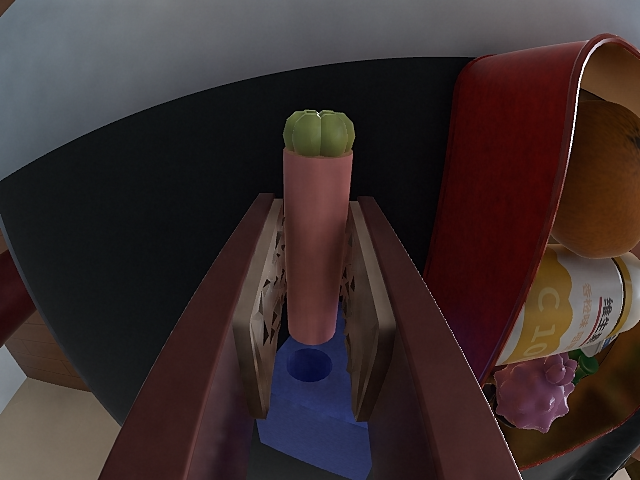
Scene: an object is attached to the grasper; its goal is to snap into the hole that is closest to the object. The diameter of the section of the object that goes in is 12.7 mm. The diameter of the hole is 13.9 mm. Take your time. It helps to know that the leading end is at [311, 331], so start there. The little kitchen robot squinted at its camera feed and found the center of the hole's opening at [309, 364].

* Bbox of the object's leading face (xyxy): [288, 315, 335, 348]
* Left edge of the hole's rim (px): [285, 363]
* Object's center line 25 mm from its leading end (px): [314, 253]
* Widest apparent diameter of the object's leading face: 46 px
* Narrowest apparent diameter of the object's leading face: 34 px
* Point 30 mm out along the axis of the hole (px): [312, 280]
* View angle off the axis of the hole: 42°
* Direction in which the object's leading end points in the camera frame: [-0.04, 0.86, 0.50]
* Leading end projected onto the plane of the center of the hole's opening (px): [310, 365]
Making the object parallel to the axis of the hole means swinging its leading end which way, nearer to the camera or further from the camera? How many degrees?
6° nearer
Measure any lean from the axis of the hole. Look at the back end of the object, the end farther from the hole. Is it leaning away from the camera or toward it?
Toward it
